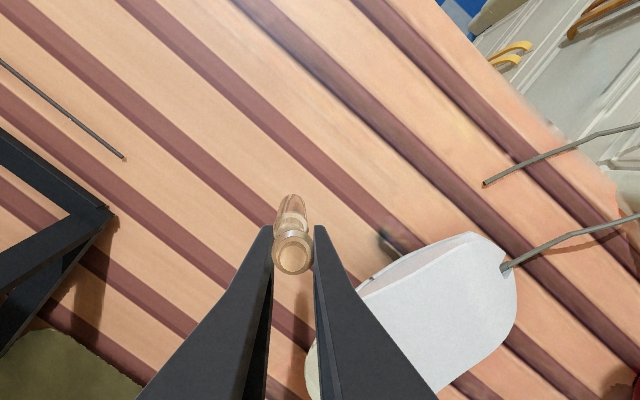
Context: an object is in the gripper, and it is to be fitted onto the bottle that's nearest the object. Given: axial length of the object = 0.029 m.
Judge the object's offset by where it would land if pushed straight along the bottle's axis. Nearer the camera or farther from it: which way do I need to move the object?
Nearer the camera.
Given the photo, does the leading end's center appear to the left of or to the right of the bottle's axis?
Right
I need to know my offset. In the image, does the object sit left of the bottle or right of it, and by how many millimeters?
Right of it, 2 mm
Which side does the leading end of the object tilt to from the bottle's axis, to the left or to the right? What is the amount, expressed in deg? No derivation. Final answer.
Right, 1°
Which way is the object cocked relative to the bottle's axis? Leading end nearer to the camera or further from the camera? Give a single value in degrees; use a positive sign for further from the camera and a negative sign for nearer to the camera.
11
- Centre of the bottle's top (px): [290, 237]
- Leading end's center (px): [294, 248]
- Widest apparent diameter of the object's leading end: 40 px
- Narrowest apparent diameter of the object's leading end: 39 px
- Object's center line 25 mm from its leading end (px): [293, 257]
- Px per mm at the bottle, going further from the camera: 2.8
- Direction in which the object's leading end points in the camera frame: [-0.06, 0.06, 1.00]
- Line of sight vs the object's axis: 5°
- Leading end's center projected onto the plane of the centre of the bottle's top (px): [294, 247]
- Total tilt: 11°
